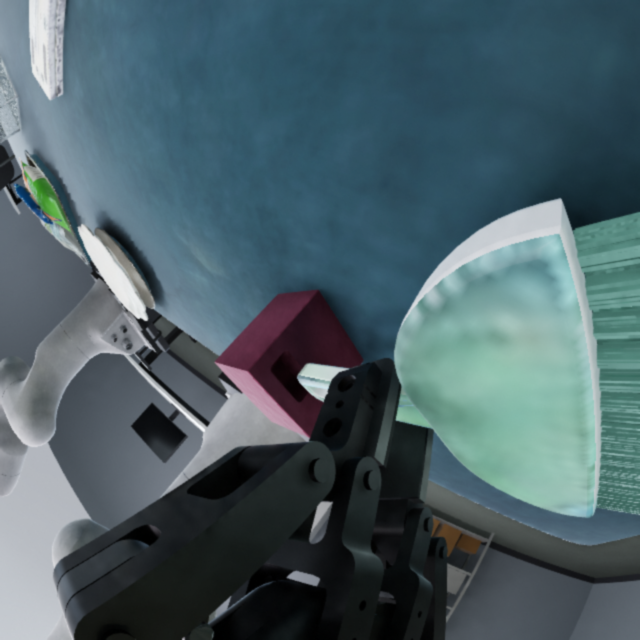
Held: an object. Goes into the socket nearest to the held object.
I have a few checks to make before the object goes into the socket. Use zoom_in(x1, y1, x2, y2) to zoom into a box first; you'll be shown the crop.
zoom_in(200, 290, 470, 560)
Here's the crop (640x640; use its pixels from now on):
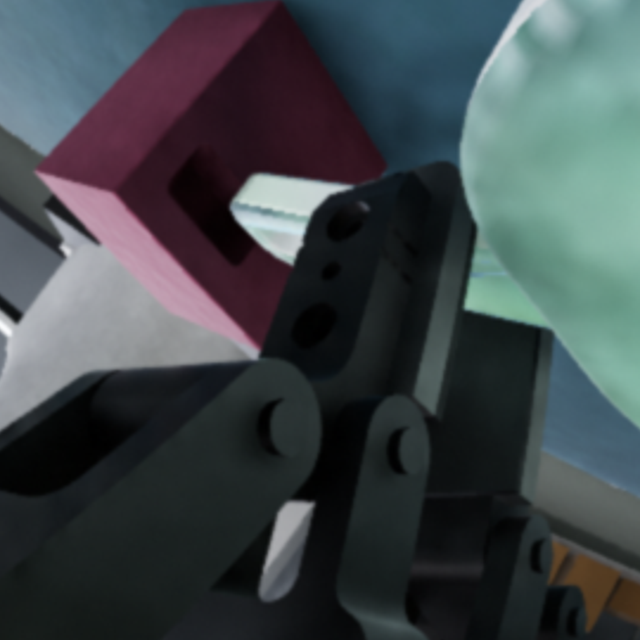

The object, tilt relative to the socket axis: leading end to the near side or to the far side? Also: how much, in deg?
6° to the far side

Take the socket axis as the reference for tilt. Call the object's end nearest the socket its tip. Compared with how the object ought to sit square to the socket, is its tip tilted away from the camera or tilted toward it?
Away from the camera

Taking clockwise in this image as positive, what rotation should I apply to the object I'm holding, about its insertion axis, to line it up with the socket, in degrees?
+3°

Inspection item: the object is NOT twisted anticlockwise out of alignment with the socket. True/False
False

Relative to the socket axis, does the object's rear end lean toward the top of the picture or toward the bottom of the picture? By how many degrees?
0°

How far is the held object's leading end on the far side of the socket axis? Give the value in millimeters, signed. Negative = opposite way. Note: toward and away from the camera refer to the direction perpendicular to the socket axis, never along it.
6

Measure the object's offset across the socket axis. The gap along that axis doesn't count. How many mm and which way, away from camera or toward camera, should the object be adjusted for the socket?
6 mm toward the camera.

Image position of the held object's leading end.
(258, 217)

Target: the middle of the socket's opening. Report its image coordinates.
(220, 206)

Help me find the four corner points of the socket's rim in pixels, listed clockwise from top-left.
(204, 138), (271, 222), (236, 270), (163, 187)

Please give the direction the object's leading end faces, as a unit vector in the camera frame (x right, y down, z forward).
[-0.59, 0.03, 0.81]

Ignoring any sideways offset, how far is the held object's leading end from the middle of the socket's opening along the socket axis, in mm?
5 mm

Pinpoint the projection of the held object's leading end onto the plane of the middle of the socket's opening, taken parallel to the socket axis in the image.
(243, 214)

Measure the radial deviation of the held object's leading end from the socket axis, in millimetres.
7
